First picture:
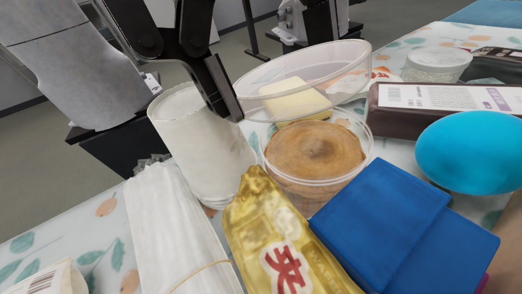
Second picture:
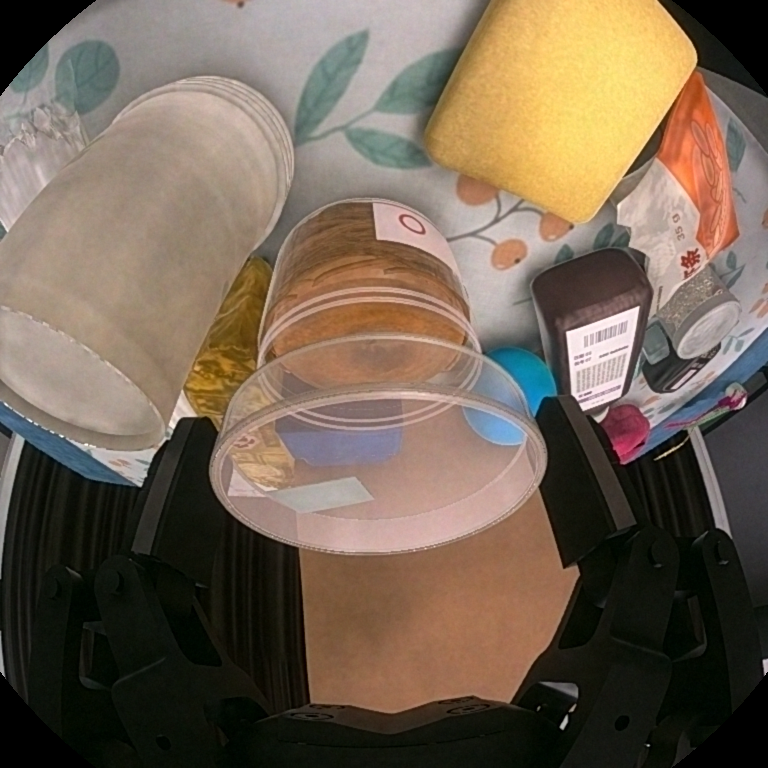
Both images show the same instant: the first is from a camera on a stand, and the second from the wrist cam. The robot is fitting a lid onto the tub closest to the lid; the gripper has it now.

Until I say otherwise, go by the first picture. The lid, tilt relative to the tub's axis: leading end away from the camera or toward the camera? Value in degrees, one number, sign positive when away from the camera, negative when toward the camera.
-8.9
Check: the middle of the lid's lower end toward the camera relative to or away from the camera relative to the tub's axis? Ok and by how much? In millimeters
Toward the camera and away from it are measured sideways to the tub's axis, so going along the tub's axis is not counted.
Away, 10.1 mm
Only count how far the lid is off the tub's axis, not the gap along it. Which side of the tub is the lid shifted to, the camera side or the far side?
The far side, 10.1 mm.
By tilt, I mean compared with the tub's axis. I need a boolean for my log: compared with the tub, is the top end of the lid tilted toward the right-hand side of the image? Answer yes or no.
no
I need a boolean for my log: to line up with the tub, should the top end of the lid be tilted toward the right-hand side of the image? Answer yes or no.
yes
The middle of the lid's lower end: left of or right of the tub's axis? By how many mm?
Left, 9.6 mm
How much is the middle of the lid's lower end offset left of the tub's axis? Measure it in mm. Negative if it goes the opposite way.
9.6
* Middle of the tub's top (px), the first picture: [311, 134]
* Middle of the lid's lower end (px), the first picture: [297, 87]
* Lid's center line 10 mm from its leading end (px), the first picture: [293, 72]
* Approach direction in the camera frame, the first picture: [0.19, 0.67, 0.72]
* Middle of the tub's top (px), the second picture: [370, 383]
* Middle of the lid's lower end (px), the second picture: [378, 460]
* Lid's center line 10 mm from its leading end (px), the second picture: [379, 492]
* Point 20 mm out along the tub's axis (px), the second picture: [374, 434]
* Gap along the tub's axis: 33.7 mm
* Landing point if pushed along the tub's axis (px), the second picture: [371, 359]
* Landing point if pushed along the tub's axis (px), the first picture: [298, 126]
